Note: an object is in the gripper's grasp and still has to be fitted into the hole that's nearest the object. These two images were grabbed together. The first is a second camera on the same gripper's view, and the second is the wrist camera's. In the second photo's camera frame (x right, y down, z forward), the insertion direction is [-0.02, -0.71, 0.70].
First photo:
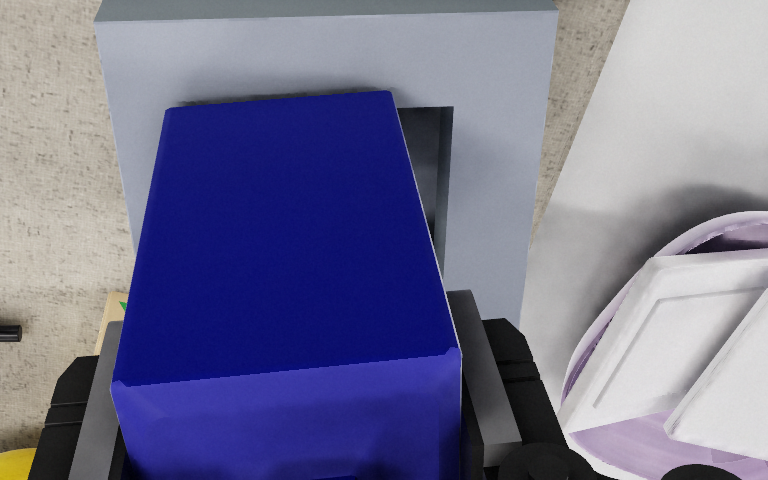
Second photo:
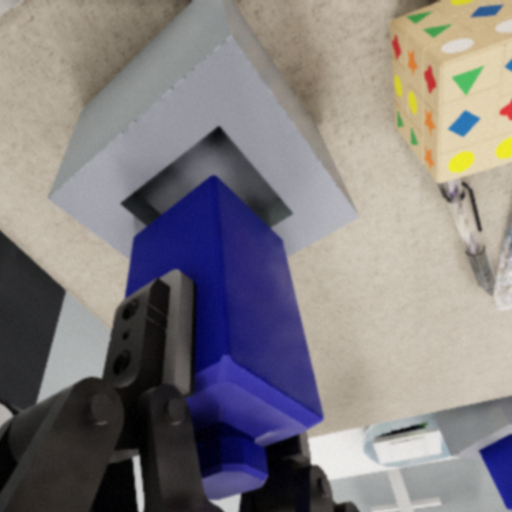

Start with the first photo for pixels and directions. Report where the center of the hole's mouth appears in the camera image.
(335, 212)
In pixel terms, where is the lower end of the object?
(289, 193)
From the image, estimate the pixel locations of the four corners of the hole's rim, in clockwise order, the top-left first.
(208, 112), (454, 104), (443, 296), (229, 307)
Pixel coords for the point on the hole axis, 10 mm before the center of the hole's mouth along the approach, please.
(338, 238)
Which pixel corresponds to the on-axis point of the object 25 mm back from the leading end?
(293, 264)
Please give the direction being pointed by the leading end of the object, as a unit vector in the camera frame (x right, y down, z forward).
[-0.11, -0.56, 0.82]
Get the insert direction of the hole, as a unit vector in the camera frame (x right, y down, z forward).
[-0.10, -0.57, 0.82]
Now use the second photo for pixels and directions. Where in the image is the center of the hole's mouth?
(208, 208)
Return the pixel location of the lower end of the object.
(208, 238)
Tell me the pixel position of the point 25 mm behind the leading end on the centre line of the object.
(210, 283)
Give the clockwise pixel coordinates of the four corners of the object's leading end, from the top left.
(131, 236), (213, 171), (284, 240), (204, 290)
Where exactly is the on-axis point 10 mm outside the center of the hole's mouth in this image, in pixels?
(209, 224)
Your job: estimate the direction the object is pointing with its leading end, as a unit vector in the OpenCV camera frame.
[-0.01, -0.71, 0.70]
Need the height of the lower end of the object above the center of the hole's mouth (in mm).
4.1
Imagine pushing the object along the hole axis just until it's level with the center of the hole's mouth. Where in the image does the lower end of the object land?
(208, 232)
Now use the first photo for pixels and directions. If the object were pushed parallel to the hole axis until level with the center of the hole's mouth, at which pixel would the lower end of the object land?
(289, 183)
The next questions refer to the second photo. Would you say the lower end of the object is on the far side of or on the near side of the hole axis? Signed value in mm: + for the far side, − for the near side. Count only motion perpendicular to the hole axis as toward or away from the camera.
12.2
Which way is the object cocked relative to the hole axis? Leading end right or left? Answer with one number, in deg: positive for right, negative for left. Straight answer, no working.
1
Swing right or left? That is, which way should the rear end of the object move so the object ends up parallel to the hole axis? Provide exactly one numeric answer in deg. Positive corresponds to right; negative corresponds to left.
1
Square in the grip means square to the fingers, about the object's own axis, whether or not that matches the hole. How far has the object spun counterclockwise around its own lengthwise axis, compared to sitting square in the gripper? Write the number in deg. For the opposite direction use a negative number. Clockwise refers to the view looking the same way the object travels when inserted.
1
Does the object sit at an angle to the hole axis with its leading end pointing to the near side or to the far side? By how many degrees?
0 degrees
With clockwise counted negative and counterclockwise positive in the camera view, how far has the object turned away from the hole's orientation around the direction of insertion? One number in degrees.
+3°
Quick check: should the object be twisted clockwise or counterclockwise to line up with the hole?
clockwise
